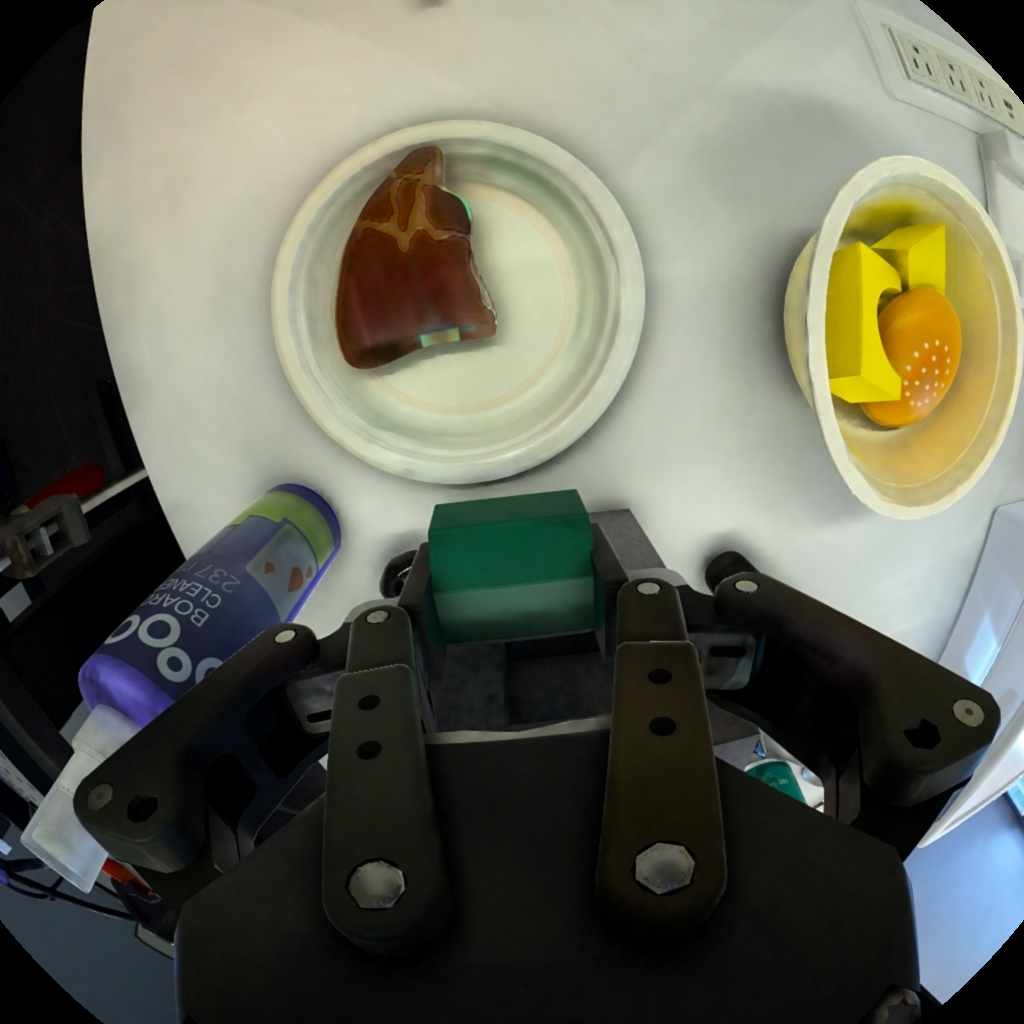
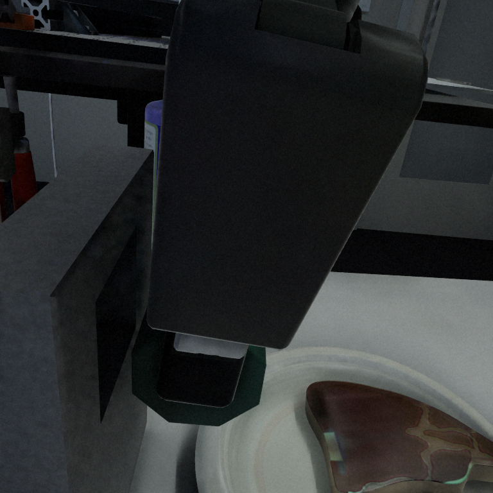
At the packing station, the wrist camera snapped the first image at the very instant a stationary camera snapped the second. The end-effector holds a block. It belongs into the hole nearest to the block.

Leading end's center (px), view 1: [520, 623]
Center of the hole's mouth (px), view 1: [575, 663]
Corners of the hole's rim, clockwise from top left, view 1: [502, 628], [629, 613], [665, 703], [504, 725]
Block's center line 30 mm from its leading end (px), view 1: [509, 536]
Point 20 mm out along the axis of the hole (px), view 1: [574, 607]
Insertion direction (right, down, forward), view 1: [0.10, 0.91, 0.41]
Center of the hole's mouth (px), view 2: [120, 317]
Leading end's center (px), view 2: [145, 330]
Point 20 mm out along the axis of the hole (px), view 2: [191, 324]
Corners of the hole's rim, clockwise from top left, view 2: [136, 224], [135, 327], [100, 425], [95, 302]
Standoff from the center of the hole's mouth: 4 mm
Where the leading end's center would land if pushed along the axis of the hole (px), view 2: [131, 328]
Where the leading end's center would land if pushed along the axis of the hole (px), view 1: [521, 634]
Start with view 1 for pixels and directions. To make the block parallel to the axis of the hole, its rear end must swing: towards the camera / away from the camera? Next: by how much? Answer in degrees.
Away, 1 degree
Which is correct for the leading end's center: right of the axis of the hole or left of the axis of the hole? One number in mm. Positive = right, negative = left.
-15
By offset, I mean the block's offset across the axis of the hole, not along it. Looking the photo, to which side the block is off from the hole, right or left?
Left
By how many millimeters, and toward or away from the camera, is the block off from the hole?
15 mm away from the camera.
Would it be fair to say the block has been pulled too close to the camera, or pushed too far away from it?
pushed
